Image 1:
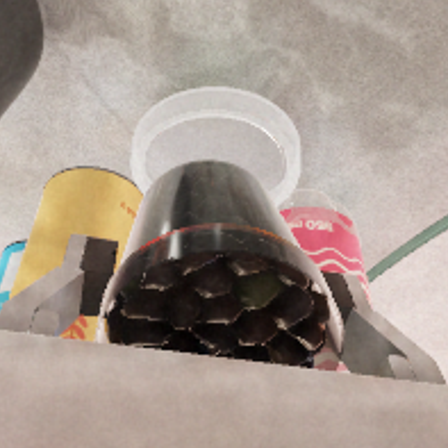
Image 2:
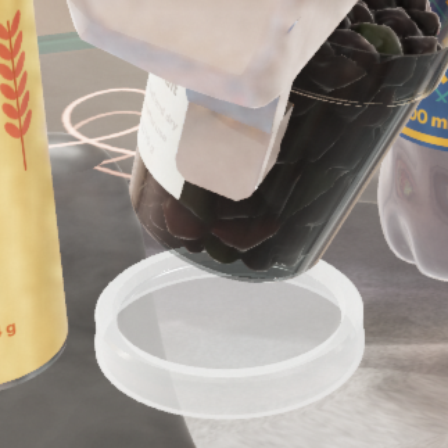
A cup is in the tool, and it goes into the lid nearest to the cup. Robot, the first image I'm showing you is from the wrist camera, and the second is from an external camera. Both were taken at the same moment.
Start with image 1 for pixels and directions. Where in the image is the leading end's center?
(205, 218)

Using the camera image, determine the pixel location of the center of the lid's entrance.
(214, 173)

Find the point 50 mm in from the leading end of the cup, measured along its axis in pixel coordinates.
(214, 308)

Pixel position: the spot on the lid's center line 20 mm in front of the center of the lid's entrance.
(213, 211)

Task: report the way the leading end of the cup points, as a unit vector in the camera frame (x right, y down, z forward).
[-0.01, -0.46, 0.89]

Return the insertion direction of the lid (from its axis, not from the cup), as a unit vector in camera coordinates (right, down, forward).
[0.07, -0.74, 0.67]

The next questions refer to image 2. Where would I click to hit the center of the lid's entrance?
(228, 303)

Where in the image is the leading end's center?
(226, 217)

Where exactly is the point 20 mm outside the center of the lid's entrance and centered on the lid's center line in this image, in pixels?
(227, 234)

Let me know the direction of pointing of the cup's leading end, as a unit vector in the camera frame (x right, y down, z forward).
[-0.28, 0.69, 0.67]

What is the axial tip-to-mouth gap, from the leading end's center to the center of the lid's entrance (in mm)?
23 mm

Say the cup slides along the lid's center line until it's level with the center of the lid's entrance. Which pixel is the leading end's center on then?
(228, 298)

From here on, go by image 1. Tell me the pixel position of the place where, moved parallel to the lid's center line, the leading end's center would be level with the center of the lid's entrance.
(207, 173)

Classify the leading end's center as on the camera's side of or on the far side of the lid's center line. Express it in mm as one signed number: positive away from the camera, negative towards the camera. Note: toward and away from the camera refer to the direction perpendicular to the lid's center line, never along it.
0

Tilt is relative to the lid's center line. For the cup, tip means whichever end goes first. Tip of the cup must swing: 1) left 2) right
2

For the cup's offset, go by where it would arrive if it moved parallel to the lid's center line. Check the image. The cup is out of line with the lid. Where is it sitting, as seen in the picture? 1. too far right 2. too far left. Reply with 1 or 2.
2

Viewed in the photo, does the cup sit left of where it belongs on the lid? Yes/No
Yes

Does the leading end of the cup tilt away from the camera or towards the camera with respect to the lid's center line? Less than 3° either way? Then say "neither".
away

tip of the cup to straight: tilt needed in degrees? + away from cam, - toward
-20°
